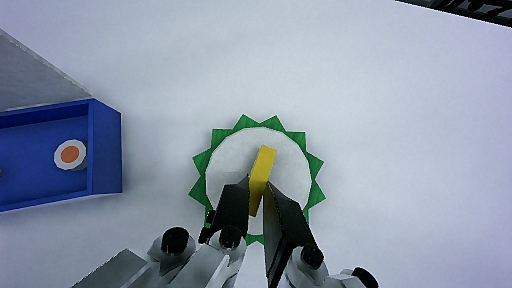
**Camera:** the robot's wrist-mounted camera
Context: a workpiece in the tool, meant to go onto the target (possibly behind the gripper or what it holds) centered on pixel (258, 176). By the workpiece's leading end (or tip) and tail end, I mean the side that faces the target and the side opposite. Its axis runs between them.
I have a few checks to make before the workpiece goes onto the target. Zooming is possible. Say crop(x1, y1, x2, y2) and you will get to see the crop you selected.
crop(160, 78, 370, 288)
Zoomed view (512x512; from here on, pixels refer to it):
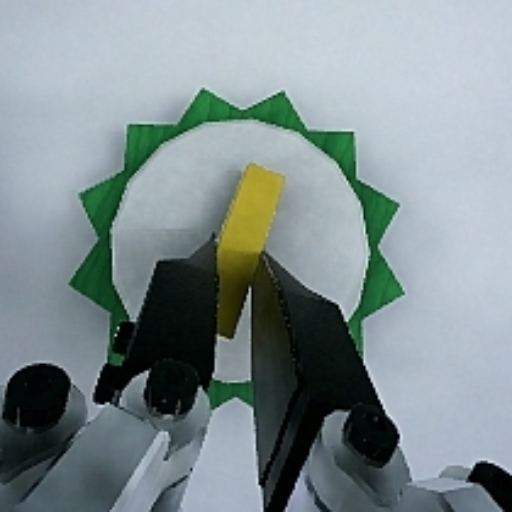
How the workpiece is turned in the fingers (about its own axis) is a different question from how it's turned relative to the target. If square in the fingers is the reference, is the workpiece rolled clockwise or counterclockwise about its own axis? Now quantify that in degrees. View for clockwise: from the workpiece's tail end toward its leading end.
Clockwise, 8 degrees
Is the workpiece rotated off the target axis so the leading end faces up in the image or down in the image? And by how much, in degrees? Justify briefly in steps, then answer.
Leading end at (234, 251)
10 mm back along its center line: (242, 243)
If it were straight, that would be at (235, 250)
The difference has a component of 7.5 px up in the image
At about 4.11 px/mm, that's 7.5 / 4.11 = 1.8 mm
Its tail end leans asin(1.8 / 10) = 10° that way, so its leading end points down in the image
Answer: Down, 10 degrees
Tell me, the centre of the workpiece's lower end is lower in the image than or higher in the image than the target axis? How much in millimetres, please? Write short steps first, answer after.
Leading end at (234, 251), target at (241, 241)
Gap along the axis ≈ 8.4 mm
Pushed straight on, it lands at (233, 251)
Its miss has a component of 10.6 px down in the image
Scale that way ≈ 3.51 px/mm
Offset = 10.6 / 3.51 = 3.0 mm
Answer: Lower, 3.0 mm
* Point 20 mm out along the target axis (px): (245, 237)
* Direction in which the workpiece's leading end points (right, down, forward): [-0.18, 0.40, 0.90]
